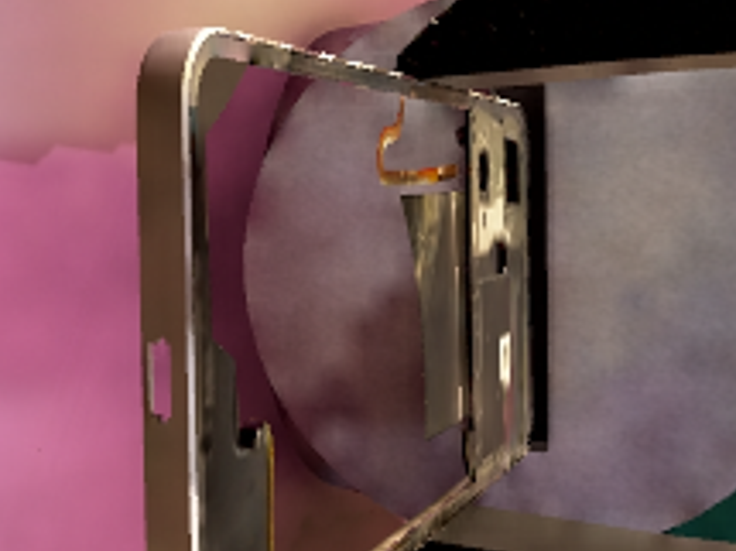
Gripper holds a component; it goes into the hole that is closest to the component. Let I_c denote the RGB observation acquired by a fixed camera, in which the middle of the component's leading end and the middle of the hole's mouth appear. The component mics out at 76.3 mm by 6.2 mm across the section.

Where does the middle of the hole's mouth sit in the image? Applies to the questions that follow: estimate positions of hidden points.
(519, 267)

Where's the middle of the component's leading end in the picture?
(516, 279)

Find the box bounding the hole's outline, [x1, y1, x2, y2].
[489, 82, 548, 452]

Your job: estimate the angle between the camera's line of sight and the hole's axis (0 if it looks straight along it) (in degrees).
5°

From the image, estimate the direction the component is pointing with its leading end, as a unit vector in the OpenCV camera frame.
[0.49, -0.03, 0.87]

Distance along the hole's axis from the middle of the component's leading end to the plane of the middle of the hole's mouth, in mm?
Hard to tell when looking along the axis: about 0 to 10 mm. A side view would settle it.

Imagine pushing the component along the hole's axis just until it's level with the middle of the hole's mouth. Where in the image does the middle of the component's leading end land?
(517, 278)

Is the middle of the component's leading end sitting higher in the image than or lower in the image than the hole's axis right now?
lower

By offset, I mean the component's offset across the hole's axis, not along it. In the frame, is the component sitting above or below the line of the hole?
Below

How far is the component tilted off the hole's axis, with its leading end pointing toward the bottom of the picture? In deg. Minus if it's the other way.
-1

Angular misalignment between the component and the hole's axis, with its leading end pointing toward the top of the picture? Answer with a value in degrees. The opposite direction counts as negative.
1

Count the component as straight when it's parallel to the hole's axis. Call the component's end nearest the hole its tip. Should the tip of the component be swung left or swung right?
It should be swung left.

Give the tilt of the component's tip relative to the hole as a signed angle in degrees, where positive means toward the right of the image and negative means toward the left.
+7°

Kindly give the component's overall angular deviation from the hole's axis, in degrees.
7°
